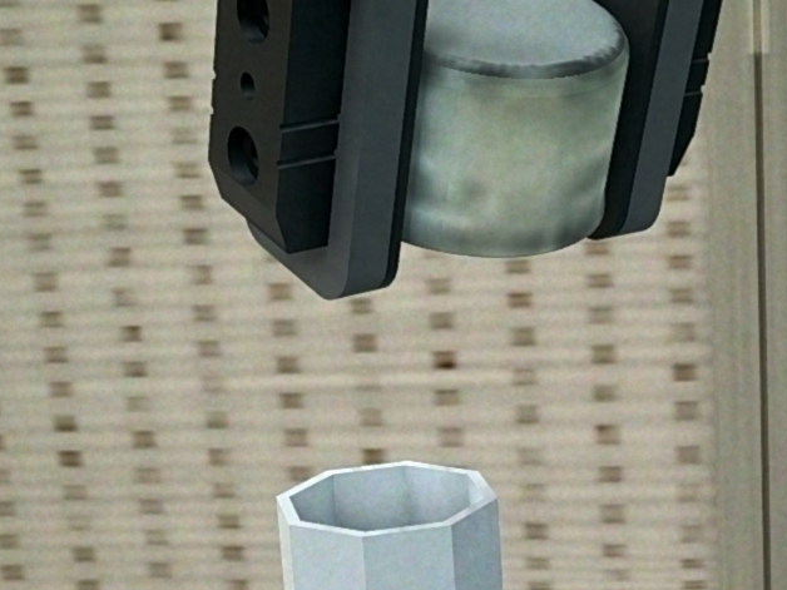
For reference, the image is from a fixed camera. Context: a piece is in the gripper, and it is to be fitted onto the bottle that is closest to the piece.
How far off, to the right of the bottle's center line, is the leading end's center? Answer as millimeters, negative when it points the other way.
11

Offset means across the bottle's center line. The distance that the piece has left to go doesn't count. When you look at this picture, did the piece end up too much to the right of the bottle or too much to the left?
right

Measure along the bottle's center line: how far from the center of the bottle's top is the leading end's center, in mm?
35 mm

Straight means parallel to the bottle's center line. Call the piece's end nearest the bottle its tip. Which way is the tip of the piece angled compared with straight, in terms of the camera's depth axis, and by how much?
Away from the camera, 15.4°

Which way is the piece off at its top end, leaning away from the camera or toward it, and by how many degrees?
Toward the camera, 15.4°

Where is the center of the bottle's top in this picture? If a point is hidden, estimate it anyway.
[386, 496]

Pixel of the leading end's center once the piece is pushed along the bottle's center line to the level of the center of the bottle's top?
[481, 481]

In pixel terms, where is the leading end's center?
[463, 189]

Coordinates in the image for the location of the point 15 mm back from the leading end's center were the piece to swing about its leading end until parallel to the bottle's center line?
[455, 56]

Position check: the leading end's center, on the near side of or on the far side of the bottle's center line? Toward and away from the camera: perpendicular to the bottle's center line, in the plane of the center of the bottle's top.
Far side

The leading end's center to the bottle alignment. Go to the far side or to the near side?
Near side

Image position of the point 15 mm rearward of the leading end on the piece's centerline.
[481, 67]

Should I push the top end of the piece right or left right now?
Left

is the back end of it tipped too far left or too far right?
right

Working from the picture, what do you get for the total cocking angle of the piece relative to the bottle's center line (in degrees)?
18.6
